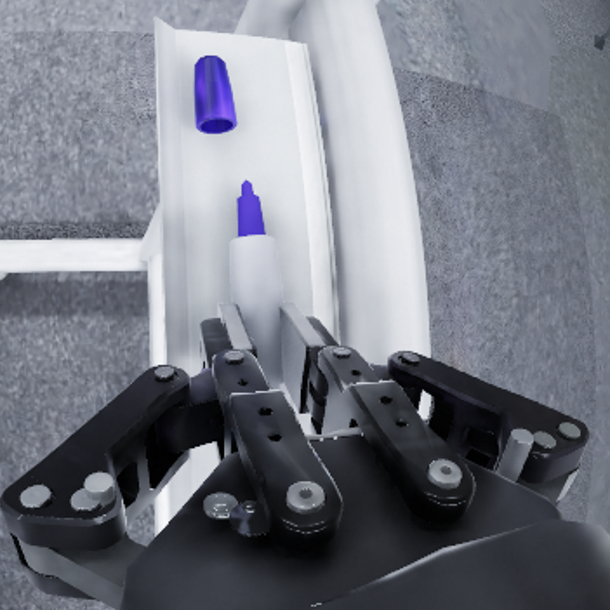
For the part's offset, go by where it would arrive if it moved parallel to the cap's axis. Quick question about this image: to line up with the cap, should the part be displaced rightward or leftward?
It should be displaced leftward.

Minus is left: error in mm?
8 mm

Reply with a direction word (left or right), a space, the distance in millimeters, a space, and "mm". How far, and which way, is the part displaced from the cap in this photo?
right 8 mm

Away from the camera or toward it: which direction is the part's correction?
Toward the camera.

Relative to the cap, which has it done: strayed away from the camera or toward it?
away

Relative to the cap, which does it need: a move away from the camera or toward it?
toward
